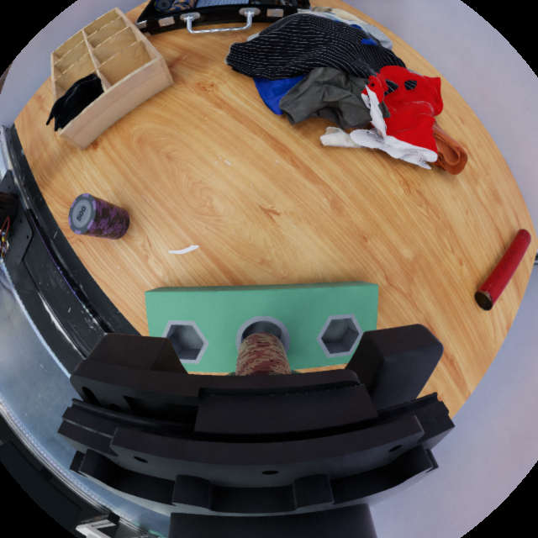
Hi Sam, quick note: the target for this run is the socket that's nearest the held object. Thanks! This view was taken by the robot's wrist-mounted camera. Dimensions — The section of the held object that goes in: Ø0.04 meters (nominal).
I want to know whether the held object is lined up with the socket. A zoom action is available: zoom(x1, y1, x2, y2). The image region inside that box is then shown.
zoom(210, 300, 310, 400)
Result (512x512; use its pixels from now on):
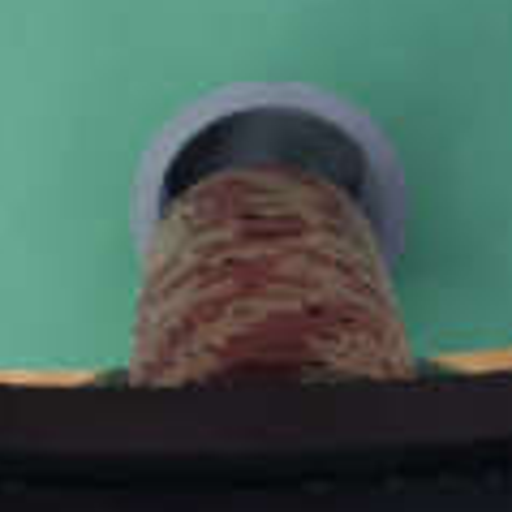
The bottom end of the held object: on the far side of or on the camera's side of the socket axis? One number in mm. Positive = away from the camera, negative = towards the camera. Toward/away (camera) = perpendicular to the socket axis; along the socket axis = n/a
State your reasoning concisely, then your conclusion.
Leading end at x=263, y=272, socket at x=270, y=216
Gap along the axis ≈ 11.9 mm
Pushed straight in, it lands at x=260, y=246
Its miss has a component of 29.3 px away from the camera
Scale that way ≈ 5.17 px/mm
Offset = 29.3 / 5.17 = 5.7 mm
=> +5.7
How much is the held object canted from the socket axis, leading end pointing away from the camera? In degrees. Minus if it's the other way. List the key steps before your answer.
Leading end at x=263, y=272
30 mm back along its center line: x=269, y=357
If it were straight, that would be at x=271, y=352
The difference has a component of 4.2 px away from the camera
At about 5.98 px/mm, that's 4.2 / 5.98 = 0.7 mm
Its back end leans asin(0.7 / 30) = 1° that way, so its leading end points towards the camera
=> -1
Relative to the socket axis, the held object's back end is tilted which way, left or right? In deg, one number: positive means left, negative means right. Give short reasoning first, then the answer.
Leading end at x=263, y=272
30 mm back along its center line: x=269, y=357
If it were straight, that would be at x=271, y=352
The difference has a component of 3.2 px left
At about 6.95 px/mm, that's 3.2 / 6.95 = 0.5 mm
Its back end leans asin(0.5 / 30) = 1° that way, so its leading end points right
=> +1
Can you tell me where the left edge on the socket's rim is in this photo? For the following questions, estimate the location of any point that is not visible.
x=156, y=227
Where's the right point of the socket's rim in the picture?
x=385, y=202
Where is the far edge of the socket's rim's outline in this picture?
x=282, y=317
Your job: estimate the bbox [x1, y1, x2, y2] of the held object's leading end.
[146, 164, 378, 372]
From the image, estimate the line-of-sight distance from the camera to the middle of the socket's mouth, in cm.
20.9 cm
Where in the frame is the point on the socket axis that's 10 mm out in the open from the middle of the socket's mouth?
x=273, y=236
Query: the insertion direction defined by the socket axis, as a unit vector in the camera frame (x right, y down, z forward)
[-0.07, -0.04, 1.00]
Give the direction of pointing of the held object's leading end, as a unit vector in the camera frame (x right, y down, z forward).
[-0.06, -0.06, 1.00]
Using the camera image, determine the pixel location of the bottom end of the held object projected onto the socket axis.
x=274, y=240
